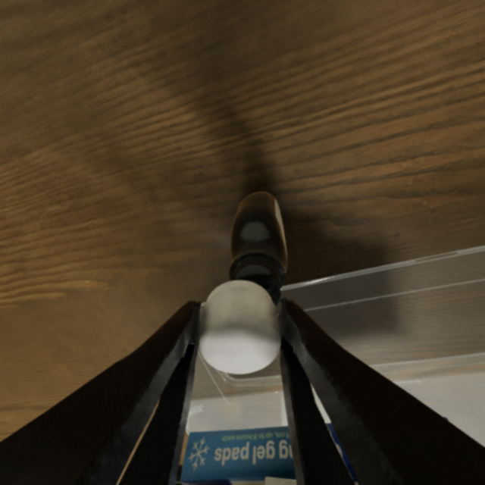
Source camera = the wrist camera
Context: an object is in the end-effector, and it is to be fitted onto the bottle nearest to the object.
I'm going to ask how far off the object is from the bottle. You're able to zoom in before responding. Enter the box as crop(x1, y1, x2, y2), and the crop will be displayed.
crop(180, 240, 330, 390)
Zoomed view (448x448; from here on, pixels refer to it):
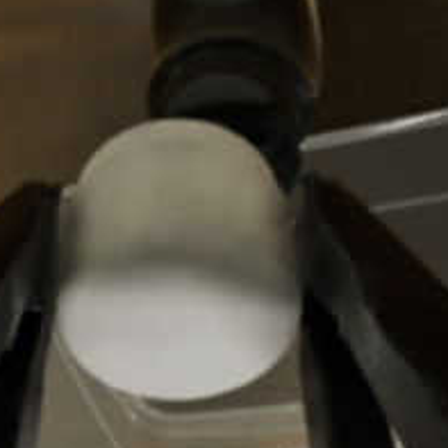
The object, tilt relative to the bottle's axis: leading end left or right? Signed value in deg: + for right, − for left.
-8
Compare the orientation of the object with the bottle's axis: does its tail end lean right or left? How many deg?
8° right
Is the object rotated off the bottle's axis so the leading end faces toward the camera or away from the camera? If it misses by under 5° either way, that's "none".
none
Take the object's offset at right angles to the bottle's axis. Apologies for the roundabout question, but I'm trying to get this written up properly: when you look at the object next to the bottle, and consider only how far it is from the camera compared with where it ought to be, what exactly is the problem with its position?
It's too far from the camera
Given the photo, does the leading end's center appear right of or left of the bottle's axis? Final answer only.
left
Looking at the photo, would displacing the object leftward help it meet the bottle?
No
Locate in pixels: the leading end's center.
[177, 201]
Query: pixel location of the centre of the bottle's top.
[223, 160]
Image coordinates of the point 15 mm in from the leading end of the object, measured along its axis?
[178, 282]
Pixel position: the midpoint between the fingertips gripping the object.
[177, 213]
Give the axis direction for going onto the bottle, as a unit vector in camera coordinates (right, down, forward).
[0.12, -0.42, 0.90]
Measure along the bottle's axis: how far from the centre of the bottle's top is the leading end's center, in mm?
10 mm
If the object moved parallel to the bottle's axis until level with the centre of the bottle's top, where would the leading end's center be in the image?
[185, 158]
